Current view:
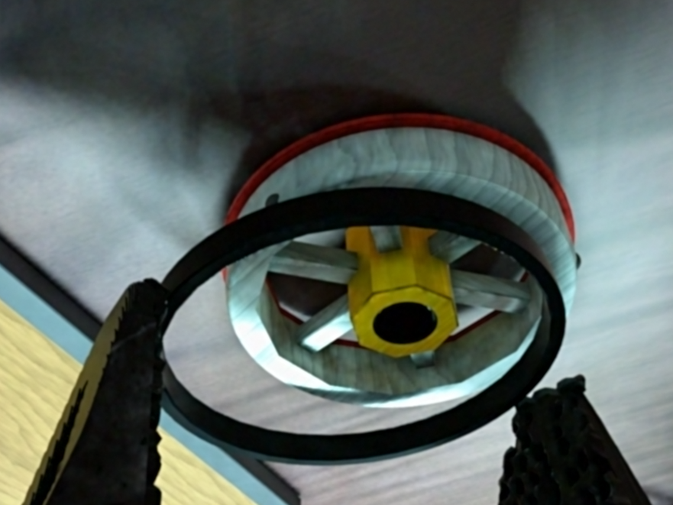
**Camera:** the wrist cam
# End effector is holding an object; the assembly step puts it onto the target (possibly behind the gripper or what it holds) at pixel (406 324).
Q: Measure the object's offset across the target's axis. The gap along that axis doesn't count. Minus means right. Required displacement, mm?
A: -9 mm
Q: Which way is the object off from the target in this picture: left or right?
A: left
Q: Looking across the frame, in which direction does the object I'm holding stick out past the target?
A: To the left.
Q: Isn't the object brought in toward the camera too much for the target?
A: Yes
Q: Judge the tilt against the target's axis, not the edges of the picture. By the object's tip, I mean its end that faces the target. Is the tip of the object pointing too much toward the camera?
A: Yes
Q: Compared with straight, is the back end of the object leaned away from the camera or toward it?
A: Away from the camera
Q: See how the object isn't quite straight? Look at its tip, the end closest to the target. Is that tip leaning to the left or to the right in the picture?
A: Left
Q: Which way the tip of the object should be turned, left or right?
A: It should be turned to the right.
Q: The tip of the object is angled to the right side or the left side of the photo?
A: It is angled to the left side.
